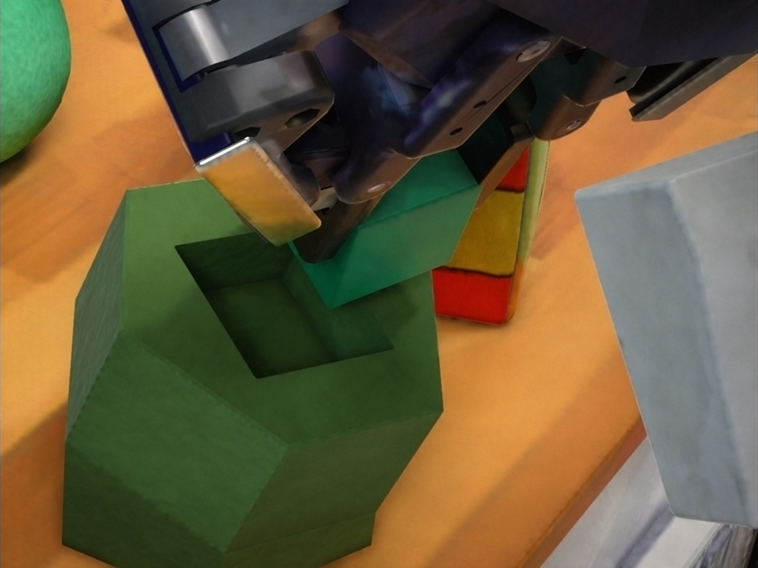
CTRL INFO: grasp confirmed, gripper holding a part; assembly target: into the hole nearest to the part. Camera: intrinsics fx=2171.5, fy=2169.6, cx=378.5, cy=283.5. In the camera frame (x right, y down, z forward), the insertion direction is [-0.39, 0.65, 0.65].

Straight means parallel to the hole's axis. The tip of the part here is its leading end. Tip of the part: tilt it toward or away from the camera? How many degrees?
Toward, 15°

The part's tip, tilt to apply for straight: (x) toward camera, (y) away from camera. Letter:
x

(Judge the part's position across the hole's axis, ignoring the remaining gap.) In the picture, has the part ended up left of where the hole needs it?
No

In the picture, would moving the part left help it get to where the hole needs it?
Yes

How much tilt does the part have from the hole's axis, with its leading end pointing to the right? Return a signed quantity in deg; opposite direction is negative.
6

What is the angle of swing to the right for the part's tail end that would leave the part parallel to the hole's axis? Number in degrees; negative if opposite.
6

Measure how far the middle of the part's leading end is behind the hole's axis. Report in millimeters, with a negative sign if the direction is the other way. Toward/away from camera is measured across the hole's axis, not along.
18.2
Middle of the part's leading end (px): (354, 230)
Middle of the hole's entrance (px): (285, 297)
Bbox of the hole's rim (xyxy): [173, 222, 395, 379]
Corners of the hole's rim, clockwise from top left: (173, 245), (311, 222), (395, 348), (256, 379)
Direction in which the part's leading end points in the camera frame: [-0.21, 0.53, 0.82]
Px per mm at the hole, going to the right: 5.0
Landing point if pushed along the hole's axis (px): (338, 259)
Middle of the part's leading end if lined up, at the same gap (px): (301, 268)
